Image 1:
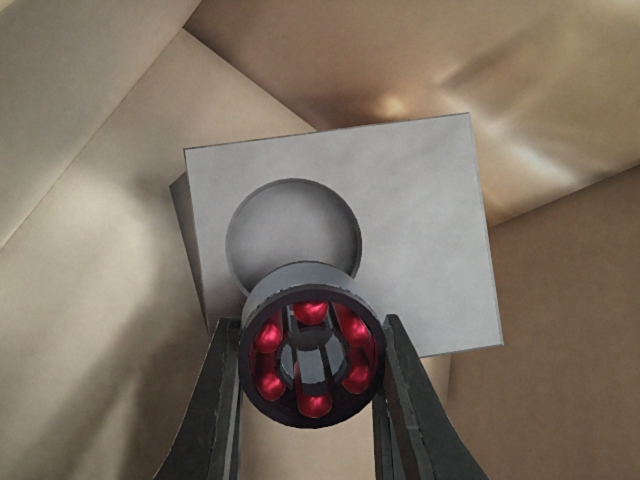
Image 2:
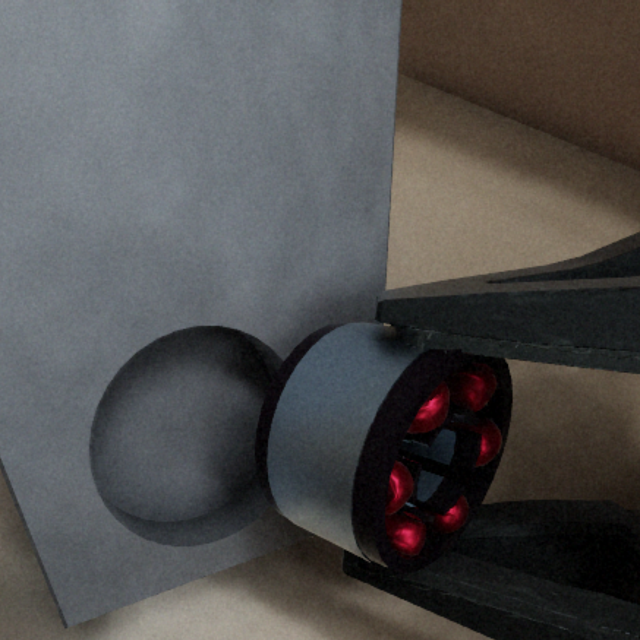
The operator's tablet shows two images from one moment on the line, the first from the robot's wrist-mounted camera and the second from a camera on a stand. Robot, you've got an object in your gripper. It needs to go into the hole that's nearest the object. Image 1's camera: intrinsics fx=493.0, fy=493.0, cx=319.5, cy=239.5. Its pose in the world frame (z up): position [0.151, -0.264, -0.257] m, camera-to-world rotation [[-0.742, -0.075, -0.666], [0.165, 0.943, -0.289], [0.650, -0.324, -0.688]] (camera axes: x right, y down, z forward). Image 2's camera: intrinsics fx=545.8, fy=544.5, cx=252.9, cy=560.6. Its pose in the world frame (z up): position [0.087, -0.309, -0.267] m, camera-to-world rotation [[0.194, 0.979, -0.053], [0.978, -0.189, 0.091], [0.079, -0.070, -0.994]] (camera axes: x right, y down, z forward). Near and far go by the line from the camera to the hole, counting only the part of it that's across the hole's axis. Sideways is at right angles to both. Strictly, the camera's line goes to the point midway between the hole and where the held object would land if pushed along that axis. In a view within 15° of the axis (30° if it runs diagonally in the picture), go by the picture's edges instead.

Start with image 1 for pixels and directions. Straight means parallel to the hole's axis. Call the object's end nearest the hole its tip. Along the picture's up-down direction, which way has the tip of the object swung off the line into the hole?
Upward
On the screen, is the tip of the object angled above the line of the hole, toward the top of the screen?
Yes
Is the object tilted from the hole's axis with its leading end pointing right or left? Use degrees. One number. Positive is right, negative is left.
-3
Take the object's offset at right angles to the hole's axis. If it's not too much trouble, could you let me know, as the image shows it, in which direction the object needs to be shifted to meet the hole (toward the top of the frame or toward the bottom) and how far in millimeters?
Toward the top of the frame, 20.7 mm
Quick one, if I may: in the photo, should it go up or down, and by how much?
Up, 20.7 mm
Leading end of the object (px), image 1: (306, 321)
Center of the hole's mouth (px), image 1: (294, 246)
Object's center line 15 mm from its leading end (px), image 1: (310, 344)
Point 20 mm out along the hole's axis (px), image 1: (294, 246)
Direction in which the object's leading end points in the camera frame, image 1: [-0.10, -0.23, 0.97]
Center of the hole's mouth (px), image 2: (205, 447)
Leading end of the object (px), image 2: (328, 428)
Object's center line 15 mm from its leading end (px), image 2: (398, 451)
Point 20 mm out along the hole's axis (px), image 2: (257, 495)
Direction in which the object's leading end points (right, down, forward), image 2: [-0.66, -0.40, 0.64]
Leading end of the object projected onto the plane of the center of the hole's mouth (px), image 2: (307, 415)
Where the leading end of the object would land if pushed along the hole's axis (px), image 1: (305, 317)
